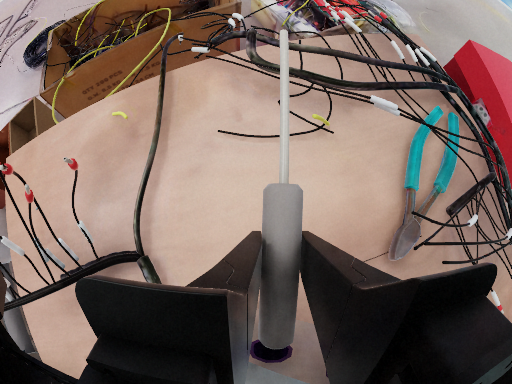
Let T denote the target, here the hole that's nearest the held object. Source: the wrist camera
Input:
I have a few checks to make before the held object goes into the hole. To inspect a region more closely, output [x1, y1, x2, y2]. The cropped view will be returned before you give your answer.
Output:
[180, 164, 400, 384]
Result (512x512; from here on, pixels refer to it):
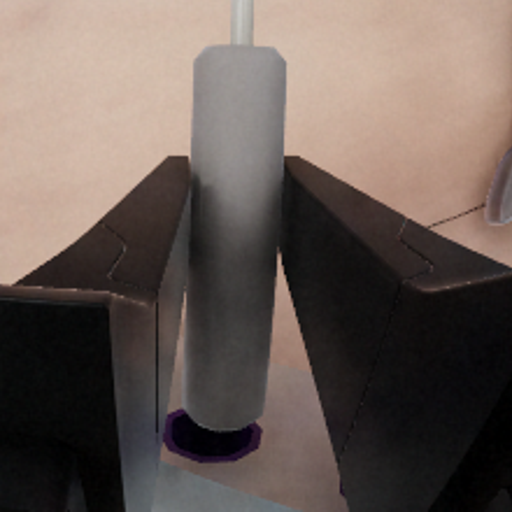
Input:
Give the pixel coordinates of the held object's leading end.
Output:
[223, 414]
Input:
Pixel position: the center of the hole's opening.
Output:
[210, 431]
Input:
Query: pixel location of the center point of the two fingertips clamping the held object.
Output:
[223, 181]
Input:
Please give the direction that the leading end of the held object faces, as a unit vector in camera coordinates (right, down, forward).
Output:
[-0.03, 1.00, -0.02]
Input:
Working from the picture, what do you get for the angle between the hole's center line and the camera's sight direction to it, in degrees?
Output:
53 degrees
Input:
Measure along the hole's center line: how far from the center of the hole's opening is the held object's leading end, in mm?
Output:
6 mm
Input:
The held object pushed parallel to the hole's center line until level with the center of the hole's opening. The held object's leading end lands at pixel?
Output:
[220, 438]
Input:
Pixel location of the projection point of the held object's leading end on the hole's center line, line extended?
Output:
[212, 408]
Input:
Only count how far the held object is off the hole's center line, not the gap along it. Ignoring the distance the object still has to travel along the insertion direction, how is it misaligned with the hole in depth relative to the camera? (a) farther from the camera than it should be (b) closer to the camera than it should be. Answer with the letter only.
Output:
b
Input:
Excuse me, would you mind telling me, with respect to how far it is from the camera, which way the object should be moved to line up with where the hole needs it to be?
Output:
Farther from the camera
